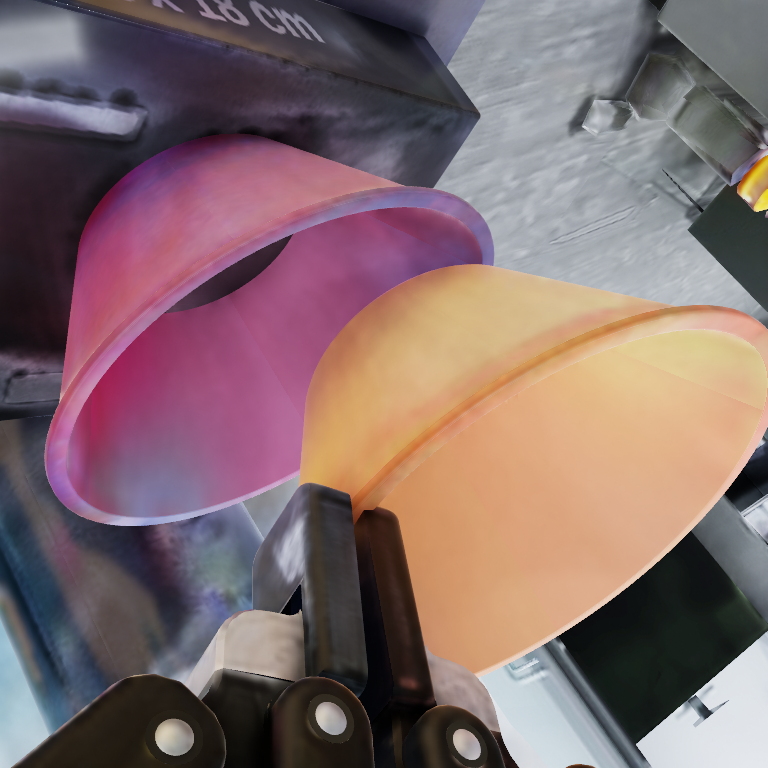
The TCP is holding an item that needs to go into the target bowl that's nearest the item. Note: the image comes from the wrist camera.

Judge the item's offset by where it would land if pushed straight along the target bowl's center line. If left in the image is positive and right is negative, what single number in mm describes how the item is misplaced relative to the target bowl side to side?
-28.0 mm
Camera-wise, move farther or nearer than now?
Nearer
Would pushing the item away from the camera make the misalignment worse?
Yes
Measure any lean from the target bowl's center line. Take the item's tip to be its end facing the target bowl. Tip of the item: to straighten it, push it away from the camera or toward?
Toward
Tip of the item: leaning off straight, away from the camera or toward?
Away
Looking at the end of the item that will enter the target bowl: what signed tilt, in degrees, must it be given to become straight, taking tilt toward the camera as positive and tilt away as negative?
15°
